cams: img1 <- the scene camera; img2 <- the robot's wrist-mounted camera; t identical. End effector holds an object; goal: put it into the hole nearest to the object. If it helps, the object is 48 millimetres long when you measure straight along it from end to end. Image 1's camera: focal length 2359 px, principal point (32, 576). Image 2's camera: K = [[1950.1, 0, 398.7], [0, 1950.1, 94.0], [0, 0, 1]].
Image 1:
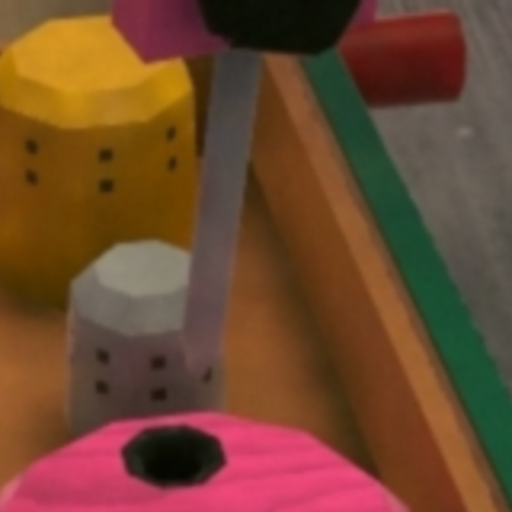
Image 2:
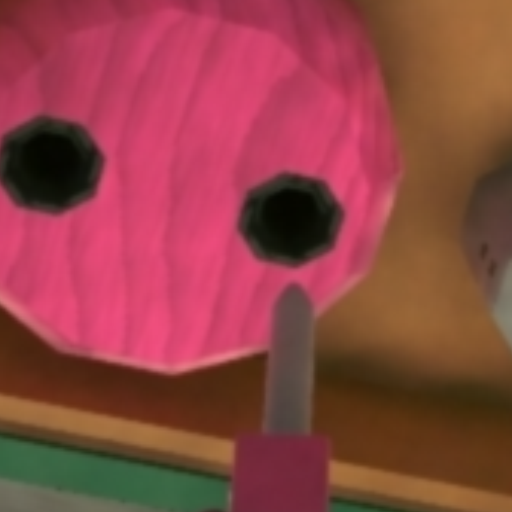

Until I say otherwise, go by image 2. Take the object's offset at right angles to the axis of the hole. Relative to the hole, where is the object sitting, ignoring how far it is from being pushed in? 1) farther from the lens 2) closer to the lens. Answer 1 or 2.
1
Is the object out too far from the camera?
Yes
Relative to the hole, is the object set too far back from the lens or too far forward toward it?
Too far back from the lens, 2.3 mm.
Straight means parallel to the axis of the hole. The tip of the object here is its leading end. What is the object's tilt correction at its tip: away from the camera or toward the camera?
The tip needs 2° away from the camera.
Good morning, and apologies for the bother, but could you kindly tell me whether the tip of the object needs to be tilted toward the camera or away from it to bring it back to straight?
Away
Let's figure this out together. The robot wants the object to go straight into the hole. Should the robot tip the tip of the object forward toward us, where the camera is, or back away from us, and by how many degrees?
Back away from us, 2 degrees.
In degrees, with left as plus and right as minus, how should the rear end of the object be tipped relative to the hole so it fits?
-6°
